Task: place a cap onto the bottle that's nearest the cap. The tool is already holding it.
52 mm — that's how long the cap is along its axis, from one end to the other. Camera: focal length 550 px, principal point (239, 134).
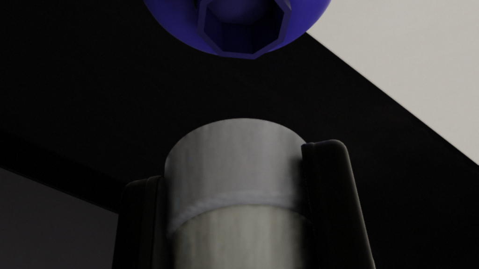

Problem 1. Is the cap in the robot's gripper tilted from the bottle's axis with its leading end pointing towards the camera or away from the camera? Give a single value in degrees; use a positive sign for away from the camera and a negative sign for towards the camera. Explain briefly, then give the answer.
Leading end at (239, 167)
10 mm back along its center line: (242, 217)
If it were straight, that would be at (242, 215)
The difference has a component of 1.8 px away from the camera
At about 3.74 px/mm, that's 1.8 / 3.74 = 0.5 mm
Its rear end leans asin(0.5 / 10) = 3° that way, so its leading end points towards the camera
Final answer: -3
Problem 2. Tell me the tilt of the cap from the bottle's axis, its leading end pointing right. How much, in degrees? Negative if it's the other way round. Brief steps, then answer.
Leading end at (239, 167)
10 mm back along its center line: (242, 217)
If it were straight, that would be at (242, 215)
The difference has a component of 0.2 px right
At about 6.36 px/mm, that's 0.2 / 6.36 = 0.0 mm
Its rear end leans asin(0.0 / 10) = 0° that way
Final answer: 0
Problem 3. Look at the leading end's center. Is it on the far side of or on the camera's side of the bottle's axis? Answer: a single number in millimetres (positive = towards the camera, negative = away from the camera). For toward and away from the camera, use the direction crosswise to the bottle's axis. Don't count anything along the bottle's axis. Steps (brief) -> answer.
Leading end at (239, 167), bottle at (243, 21)
Gap along the axis ≈ 33.6 mm
Pushed straight on, it lands at (232, 46)
Its miss has a component of 24.3 px away from the camera
Scale that way ≈ 3.97 px/mm
Offset = 24.3 / 3.97 = 6.1 mm
Final answer: -6.1
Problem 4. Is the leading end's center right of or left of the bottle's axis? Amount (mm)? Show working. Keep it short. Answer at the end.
Leading end at (239, 167), bottle at (243, 21)
Gap along the axis ≈ 33.6 mm
Pushed straight on, it lands at (232, 46)
Its miss has a component of 12.9 px left
Scale that way ≈ 4.81 px/mm
Offset = 12.9 / 4.81 = 2.7 mm
Final answer: 2.7 mm left
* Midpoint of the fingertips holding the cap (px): (243, 193)
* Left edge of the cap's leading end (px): (165, 172)
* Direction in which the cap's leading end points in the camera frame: [-0.05, -0.75, 0.66]
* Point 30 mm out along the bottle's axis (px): (252, 125)
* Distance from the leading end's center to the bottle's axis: 6.7 mm
